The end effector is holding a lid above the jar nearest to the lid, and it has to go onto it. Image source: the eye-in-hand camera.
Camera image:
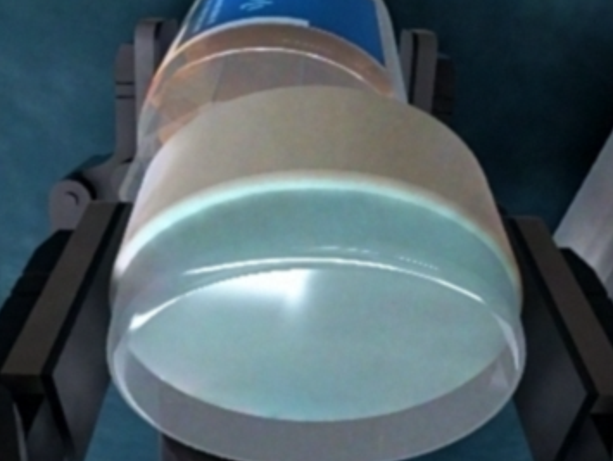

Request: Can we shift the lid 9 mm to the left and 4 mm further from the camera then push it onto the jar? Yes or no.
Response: No. Tilt the lid's tail end 3 degrees nearer to the camera, pivoting on its leading end. Then make that move, and push it straight on.
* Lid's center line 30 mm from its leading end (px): (314, 374)
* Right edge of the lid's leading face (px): (483, 236)
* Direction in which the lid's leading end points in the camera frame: [0.01, -0.61, 0.79]
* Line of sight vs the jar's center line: 45 degrees
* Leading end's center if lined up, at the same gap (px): (266, 237)
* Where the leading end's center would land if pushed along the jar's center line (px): (313, 213)
